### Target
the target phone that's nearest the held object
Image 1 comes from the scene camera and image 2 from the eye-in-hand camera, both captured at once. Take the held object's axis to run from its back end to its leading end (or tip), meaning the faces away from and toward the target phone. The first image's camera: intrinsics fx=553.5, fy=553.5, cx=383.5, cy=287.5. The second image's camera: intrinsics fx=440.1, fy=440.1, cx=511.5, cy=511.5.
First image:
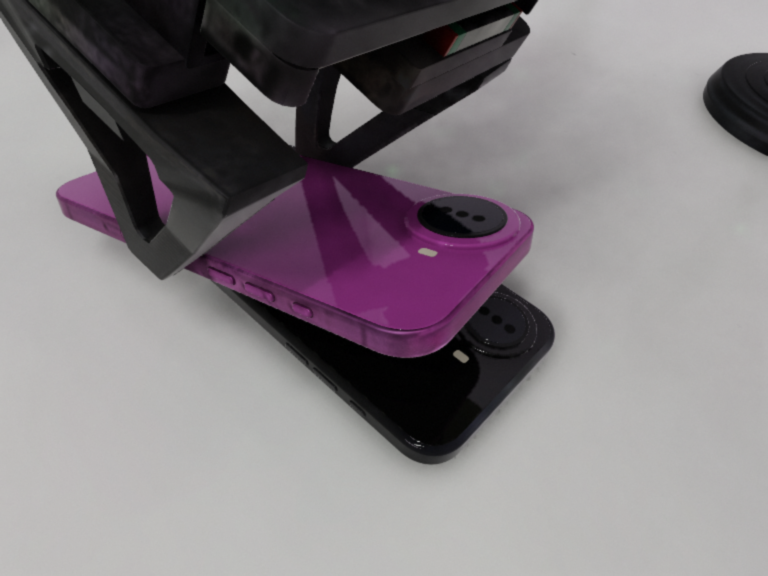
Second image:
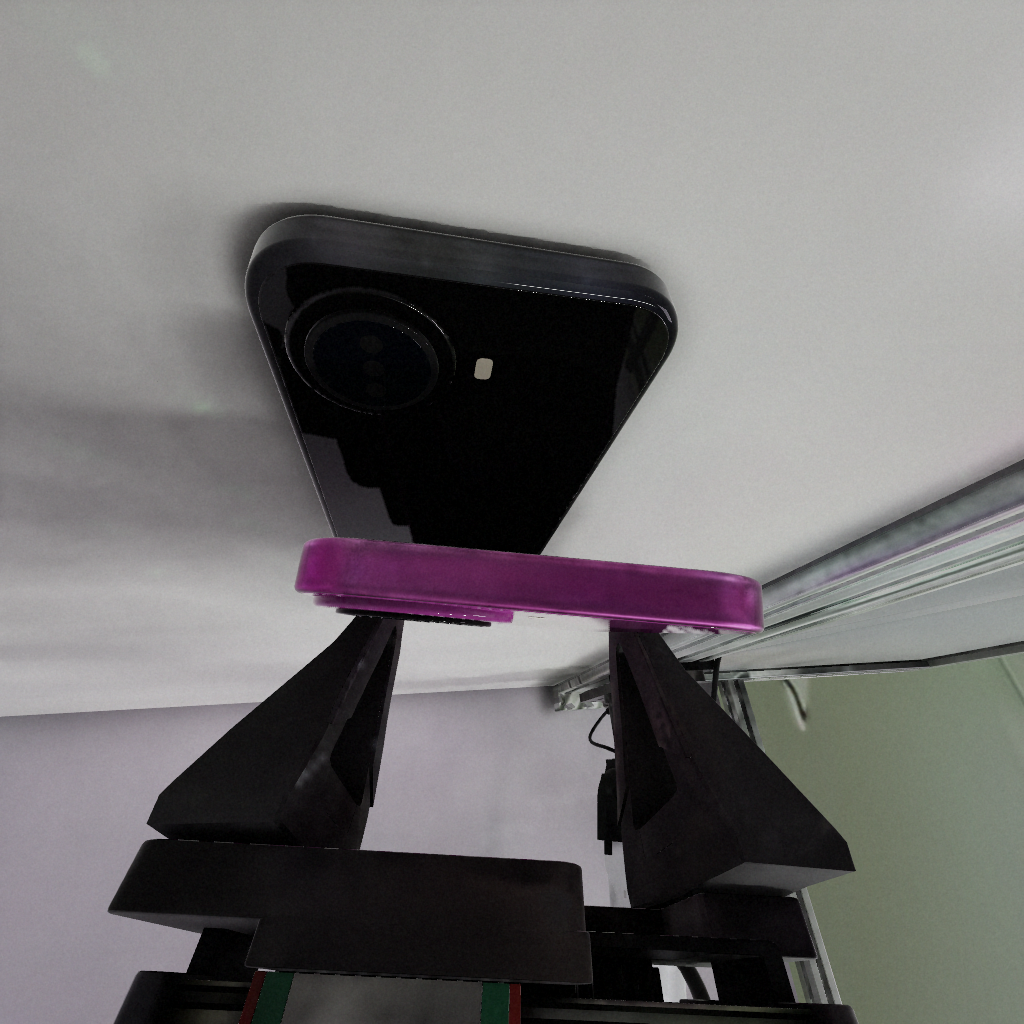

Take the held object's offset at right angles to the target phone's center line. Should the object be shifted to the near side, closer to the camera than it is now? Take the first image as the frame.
No

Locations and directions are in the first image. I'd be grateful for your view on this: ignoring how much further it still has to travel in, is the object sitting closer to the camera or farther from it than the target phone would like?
closer

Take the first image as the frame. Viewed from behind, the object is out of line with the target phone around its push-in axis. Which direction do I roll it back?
Clockwise

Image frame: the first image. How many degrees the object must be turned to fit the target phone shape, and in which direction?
8° clockwise

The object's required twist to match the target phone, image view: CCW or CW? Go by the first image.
CW

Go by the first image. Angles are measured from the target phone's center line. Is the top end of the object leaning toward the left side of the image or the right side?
Left side

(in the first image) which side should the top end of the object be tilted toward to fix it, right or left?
right

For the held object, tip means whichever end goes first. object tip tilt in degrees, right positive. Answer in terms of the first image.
5

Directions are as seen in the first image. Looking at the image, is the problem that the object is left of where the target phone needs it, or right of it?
It's left of it.

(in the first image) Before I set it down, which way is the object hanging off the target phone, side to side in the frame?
Left

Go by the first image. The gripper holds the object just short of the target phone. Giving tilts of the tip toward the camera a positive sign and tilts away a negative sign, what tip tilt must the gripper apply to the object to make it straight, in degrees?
-15°

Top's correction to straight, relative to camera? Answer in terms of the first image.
15° toward the camera.
